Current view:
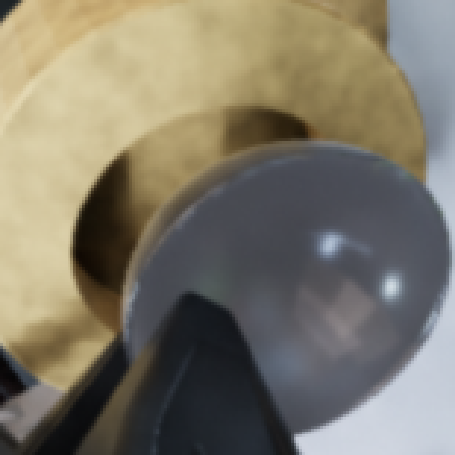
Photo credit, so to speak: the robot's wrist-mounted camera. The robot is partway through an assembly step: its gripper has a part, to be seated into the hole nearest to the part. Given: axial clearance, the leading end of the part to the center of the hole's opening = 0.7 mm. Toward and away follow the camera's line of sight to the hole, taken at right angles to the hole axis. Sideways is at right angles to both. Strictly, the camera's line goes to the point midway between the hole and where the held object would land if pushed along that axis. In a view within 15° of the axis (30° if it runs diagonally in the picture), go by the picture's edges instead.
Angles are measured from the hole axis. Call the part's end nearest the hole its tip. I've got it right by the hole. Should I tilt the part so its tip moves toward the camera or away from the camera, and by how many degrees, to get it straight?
Tip toward the camera, 5°
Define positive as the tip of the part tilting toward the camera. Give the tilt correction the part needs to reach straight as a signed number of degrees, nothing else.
5
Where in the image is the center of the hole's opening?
[220, 243]
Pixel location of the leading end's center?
[243, 234]
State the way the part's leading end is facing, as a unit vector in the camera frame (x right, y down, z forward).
[-0.31, -0.53, 0.79]
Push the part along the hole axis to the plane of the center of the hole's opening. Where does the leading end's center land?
[241, 232]
